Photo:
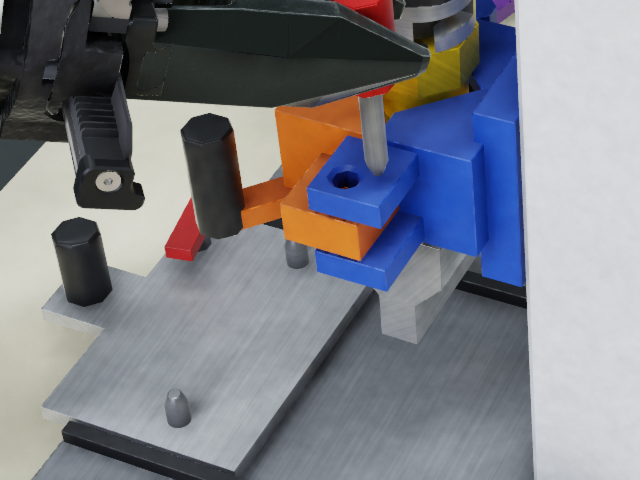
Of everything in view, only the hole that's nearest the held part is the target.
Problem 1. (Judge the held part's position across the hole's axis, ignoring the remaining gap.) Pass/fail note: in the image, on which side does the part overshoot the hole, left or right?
Right

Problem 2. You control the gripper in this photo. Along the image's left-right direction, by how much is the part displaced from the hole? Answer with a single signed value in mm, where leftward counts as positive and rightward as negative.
-9 mm

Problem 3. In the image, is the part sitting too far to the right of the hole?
Yes

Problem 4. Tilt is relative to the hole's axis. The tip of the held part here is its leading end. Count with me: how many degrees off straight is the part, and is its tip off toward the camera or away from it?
3 degrees, away from the camera.

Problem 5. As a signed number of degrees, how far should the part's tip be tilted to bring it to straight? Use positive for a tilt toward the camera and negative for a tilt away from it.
+3°

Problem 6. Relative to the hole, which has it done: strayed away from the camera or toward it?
toward

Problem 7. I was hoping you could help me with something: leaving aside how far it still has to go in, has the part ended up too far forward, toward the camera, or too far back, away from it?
forward

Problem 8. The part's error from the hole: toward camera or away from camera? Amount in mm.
Toward camera, 1 mm.
